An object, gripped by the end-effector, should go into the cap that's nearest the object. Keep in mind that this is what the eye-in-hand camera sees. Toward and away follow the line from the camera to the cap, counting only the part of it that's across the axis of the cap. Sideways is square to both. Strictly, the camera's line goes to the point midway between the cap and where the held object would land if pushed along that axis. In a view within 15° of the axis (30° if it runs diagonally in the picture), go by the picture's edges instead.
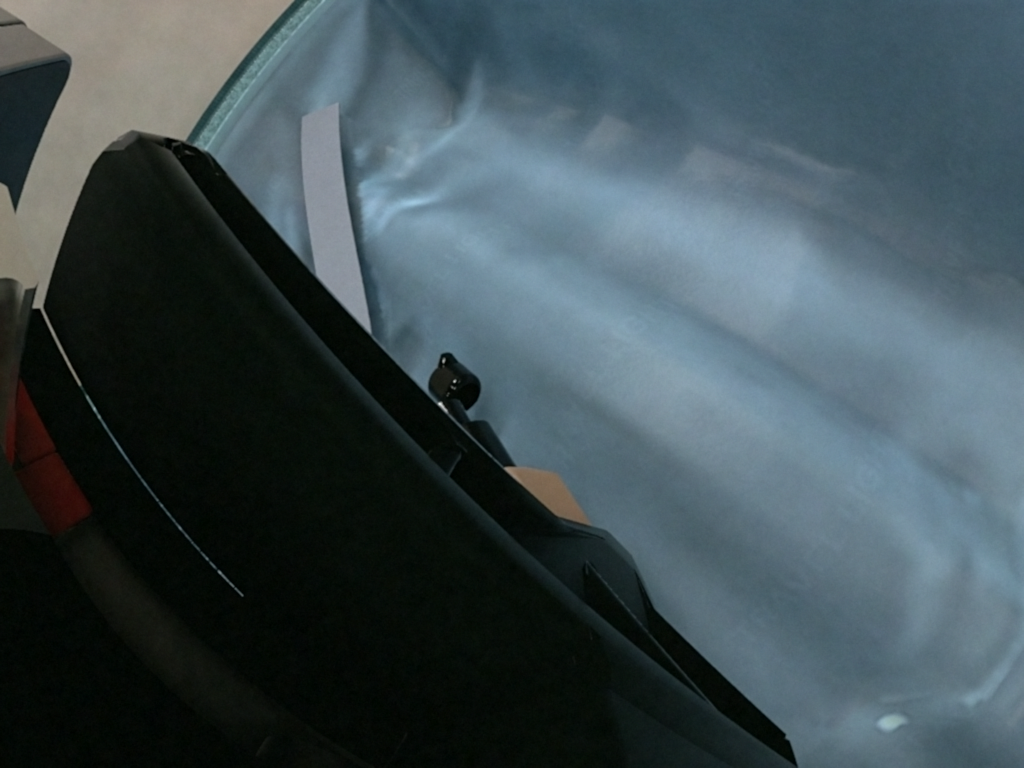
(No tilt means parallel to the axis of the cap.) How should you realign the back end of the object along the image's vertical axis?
Tilt it up
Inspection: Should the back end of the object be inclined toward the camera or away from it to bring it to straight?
The back end should be inclined 11° toward the camera.
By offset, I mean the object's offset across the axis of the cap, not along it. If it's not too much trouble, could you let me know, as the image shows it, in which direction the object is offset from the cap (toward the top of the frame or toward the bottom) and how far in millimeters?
Toward the bottom of the frame, 7.6 mm
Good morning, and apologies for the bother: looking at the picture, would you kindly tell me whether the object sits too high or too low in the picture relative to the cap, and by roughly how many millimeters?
Too low, by 7.6 mm
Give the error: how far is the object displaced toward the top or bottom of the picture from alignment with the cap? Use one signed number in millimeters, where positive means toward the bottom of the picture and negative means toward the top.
+7.6 mm
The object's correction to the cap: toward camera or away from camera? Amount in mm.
Away from camera, 9.3 mm.
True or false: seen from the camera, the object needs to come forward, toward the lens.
False
